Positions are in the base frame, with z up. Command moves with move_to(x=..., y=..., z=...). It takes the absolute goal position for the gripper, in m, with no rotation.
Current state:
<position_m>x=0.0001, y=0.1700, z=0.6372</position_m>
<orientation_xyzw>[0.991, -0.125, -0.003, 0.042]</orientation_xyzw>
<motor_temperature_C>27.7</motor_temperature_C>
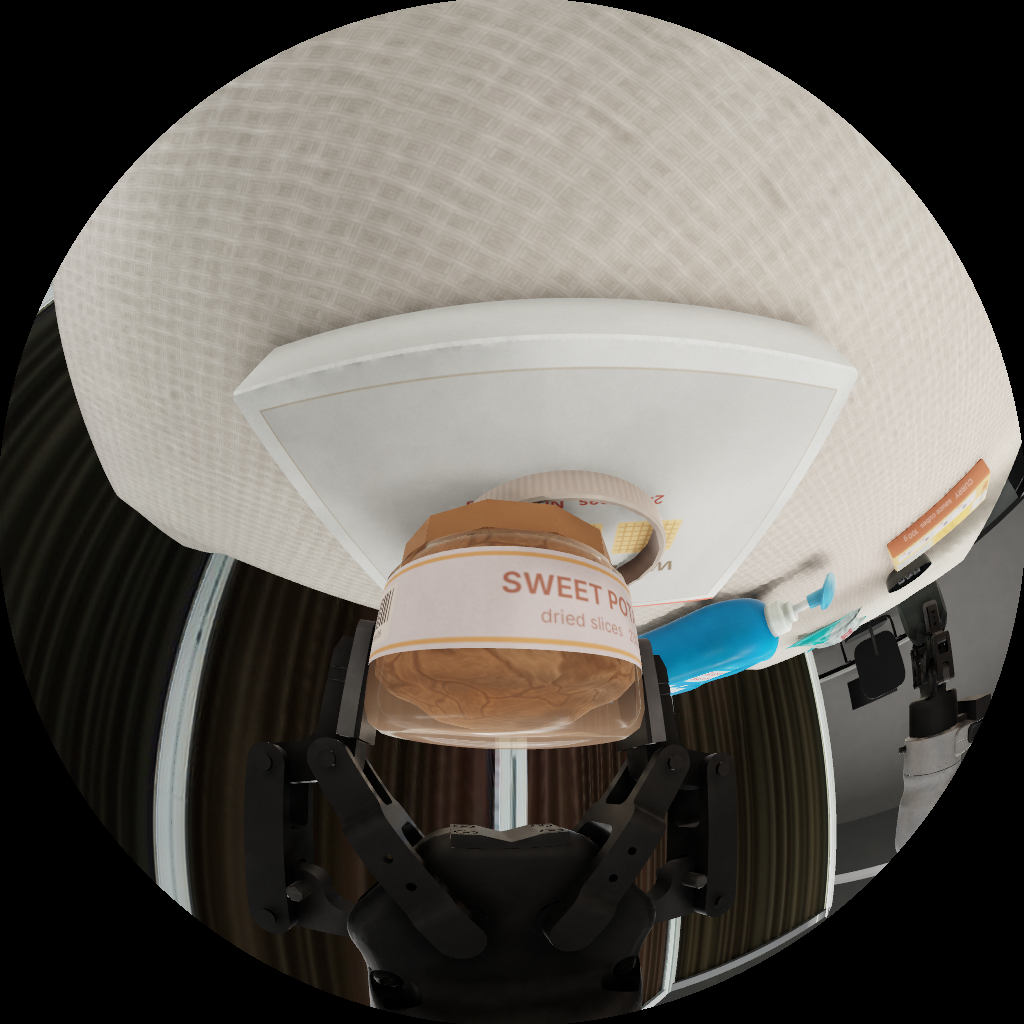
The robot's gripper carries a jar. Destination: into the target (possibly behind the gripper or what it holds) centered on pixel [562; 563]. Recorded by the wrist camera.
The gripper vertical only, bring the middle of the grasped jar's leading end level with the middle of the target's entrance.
move_to(x=0.0001, y=0.1700, z=0.6323)
